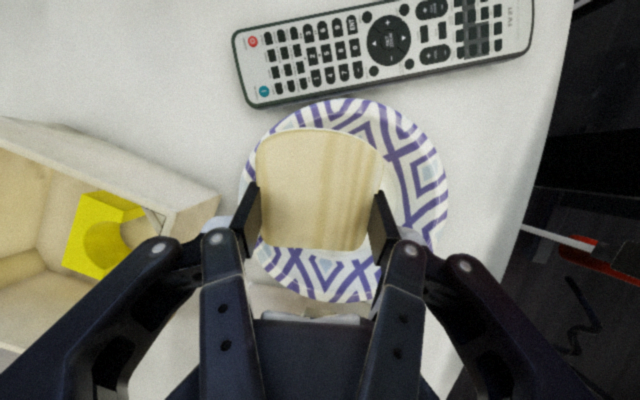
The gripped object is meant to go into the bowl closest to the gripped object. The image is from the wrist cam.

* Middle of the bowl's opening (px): [344, 212]
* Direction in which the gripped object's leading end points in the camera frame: [-0.01, -0.43, 0.90]
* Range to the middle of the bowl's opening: 14.9 cm
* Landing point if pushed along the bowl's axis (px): [316, 186]

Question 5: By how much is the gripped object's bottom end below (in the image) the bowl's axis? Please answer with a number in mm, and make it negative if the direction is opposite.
-18.7

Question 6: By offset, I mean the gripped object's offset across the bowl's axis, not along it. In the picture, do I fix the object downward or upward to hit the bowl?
Fix it downward in the picture.

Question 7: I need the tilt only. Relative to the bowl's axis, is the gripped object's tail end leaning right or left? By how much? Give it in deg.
1 degree left

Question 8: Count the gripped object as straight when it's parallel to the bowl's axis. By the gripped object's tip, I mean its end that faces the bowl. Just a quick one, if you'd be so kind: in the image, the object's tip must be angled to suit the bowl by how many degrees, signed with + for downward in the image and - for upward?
+14°

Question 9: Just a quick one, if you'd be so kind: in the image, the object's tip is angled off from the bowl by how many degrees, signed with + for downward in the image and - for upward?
-14°
